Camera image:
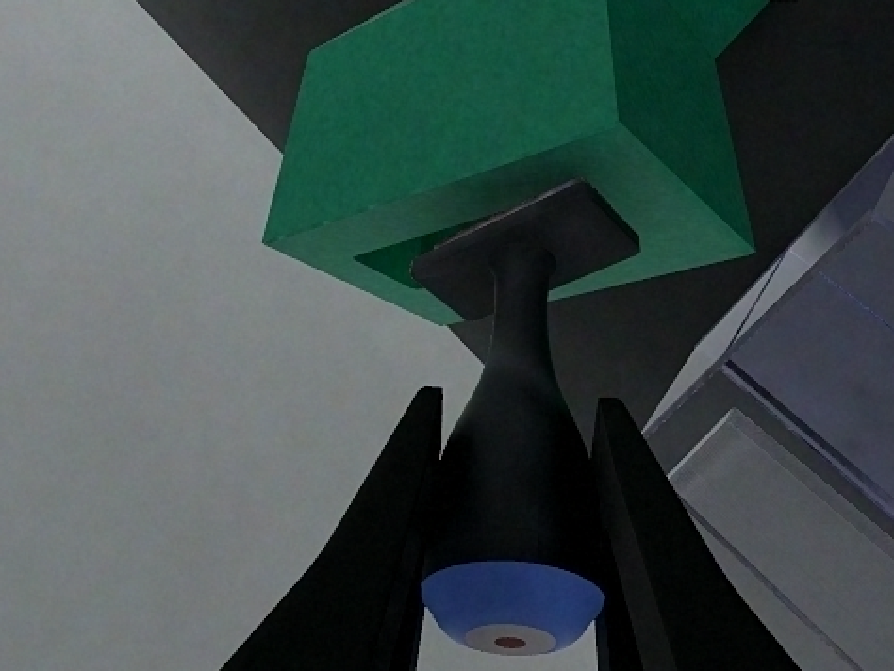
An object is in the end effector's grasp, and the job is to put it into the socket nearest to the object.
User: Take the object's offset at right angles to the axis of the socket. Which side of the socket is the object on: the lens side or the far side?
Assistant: the lens side

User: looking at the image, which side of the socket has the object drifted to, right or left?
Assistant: right

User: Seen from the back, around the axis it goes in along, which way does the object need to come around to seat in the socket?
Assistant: Clockwise

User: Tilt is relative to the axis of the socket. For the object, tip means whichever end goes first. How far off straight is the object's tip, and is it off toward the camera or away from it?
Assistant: 14°, away from the camera

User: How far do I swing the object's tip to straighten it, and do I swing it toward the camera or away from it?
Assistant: 14°, toward the camera

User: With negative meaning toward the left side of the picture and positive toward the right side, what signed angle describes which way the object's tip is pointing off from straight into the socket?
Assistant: +2°

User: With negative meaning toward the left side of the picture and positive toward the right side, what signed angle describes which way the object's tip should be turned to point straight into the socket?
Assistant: -2°
